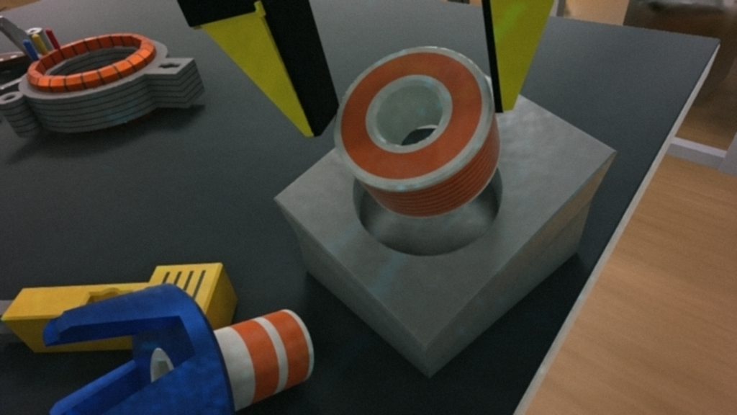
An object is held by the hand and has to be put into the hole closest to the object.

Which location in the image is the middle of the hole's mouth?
[425, 187]
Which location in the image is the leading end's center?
[427, 152]
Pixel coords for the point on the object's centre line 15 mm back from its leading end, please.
[415, 128]
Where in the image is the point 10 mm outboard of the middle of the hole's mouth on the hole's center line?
[424, 169]
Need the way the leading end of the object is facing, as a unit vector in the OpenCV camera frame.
[0.35, 0.36, 0.87]
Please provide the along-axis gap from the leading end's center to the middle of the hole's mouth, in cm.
0.89
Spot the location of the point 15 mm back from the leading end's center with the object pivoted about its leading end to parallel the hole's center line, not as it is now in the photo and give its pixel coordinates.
[425, 122]
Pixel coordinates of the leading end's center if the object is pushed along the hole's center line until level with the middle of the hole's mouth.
[428, 168]
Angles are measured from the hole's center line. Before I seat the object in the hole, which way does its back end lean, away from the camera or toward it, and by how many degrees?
Toward the camera, by 6.6 degrees.
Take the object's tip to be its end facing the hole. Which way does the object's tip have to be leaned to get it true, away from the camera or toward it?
Toward
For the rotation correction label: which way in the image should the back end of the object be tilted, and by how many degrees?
Right, 11.6°
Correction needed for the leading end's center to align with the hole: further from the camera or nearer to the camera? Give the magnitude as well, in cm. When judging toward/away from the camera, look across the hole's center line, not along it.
0.70 cm nearer
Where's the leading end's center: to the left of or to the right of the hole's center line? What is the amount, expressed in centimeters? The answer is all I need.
0.15 cm right
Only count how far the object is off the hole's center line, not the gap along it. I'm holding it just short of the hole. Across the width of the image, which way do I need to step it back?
To the left.
